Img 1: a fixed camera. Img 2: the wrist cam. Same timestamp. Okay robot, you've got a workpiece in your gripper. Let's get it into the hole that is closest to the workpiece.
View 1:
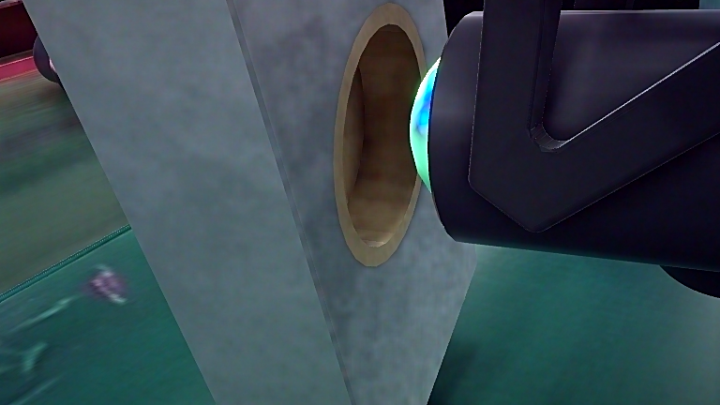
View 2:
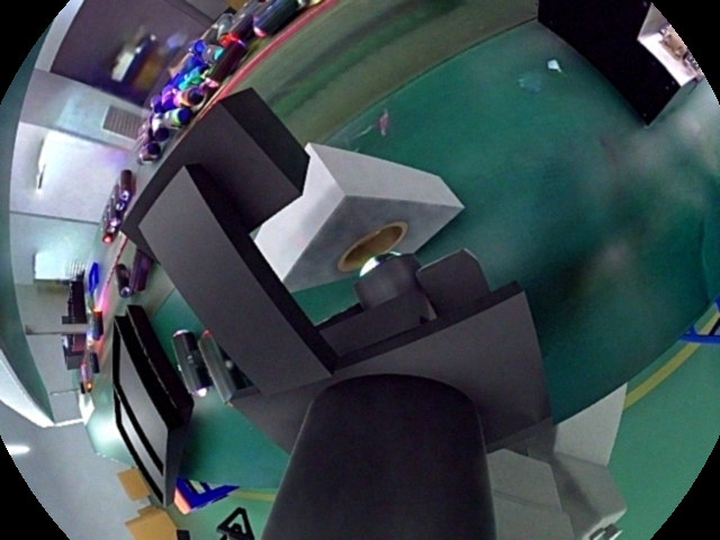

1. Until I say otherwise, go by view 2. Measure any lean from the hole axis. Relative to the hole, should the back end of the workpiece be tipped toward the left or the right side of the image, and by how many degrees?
Toward the right side, 4 degrees

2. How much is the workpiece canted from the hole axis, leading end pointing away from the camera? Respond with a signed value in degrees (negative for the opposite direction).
1

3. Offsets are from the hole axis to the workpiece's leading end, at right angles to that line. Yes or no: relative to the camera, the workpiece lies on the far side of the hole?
No

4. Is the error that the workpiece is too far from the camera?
No
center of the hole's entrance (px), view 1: (387, 136)
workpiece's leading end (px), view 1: (418, 125)
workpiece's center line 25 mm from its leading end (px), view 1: (543, 132)
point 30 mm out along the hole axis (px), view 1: (534, 148)
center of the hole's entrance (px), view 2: (373, 248)
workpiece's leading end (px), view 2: (376, 257)
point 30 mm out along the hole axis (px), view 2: (398, 286)
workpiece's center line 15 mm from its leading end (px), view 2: (387, 278)
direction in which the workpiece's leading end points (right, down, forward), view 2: [-0.44, -0.85, 0.28]
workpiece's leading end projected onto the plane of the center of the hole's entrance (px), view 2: (370, 248)
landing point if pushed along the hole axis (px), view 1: (384, 123)

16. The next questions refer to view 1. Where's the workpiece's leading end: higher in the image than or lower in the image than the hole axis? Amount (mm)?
higher, 2.7 mm

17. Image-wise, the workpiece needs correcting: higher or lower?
Lower
